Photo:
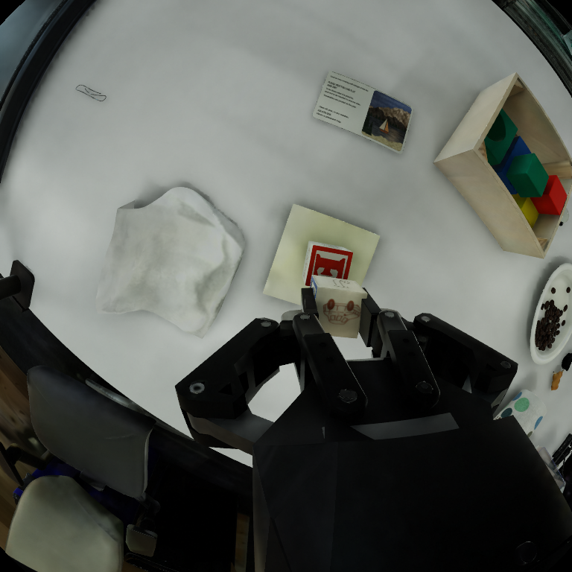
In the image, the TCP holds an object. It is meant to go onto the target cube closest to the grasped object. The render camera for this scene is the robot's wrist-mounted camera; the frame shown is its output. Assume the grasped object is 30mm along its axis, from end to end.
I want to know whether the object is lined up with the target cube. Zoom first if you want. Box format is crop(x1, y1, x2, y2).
crop(240, 210, 400, 370)
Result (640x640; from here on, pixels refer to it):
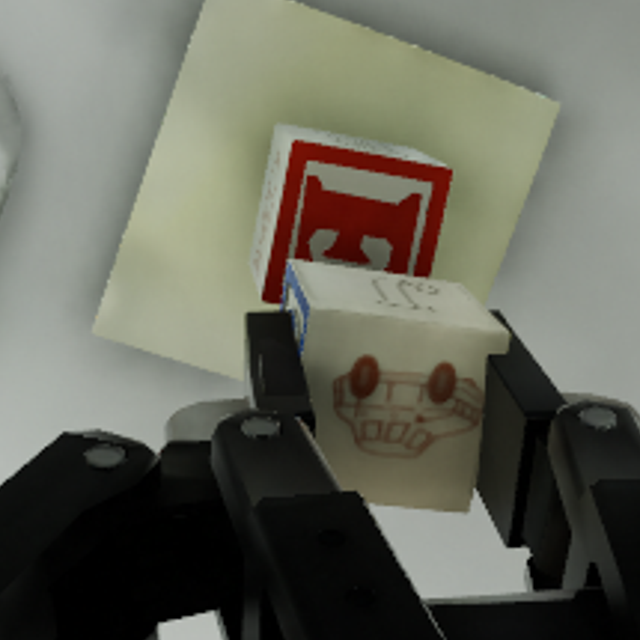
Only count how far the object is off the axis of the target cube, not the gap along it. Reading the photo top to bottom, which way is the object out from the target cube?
Toward the bottom
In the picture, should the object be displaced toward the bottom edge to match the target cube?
No
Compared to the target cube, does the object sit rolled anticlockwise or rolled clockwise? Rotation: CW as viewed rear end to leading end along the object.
Anticlockwise
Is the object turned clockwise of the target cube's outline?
No.
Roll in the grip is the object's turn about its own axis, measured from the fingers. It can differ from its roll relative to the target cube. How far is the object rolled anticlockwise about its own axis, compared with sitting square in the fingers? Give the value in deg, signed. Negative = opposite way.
-8
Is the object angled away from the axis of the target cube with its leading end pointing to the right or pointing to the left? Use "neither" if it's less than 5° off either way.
neither
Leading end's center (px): [360, 351]
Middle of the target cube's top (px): [358, 235]
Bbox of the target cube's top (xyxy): [259, 136, 455, 330]
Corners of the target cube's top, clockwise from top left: [291, 136], [455, 168], [419, 330], [259, 303]
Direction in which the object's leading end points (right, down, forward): [-0.01, -0.25, 0.97]
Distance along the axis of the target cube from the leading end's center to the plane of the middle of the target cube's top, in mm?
Unclear when looking along the axis: probably 0 to 10 mm. A look from the side would help.
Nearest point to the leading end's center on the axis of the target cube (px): [366, 242]
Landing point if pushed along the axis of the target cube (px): [352, 340]
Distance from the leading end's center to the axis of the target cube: 19.0 mm
